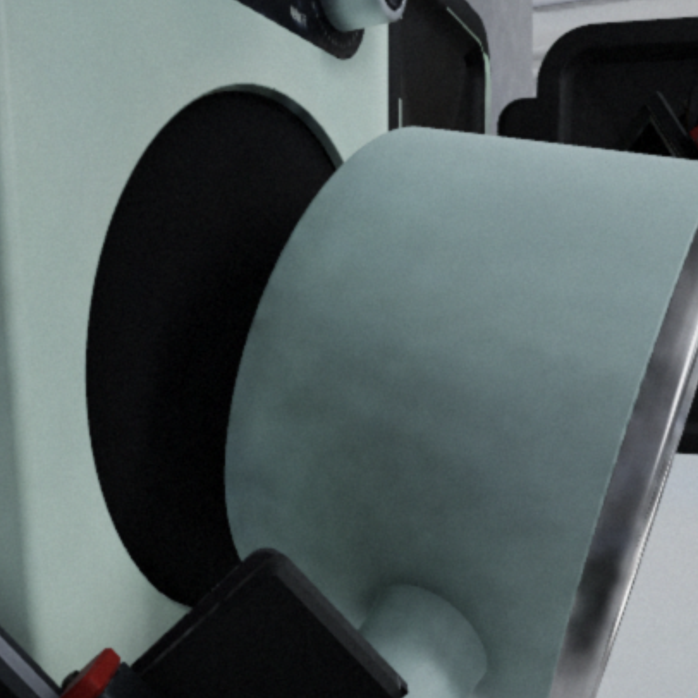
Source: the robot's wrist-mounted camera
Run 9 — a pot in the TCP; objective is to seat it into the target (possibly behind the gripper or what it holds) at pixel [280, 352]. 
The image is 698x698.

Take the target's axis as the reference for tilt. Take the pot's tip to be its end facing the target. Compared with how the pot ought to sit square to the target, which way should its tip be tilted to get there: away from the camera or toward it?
Toward it
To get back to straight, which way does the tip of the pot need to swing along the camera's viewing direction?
Toward the camera
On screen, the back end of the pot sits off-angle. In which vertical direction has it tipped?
Down
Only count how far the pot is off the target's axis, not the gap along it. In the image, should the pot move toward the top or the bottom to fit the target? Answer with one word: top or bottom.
top
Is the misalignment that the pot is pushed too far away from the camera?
Yes
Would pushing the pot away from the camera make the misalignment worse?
Yes
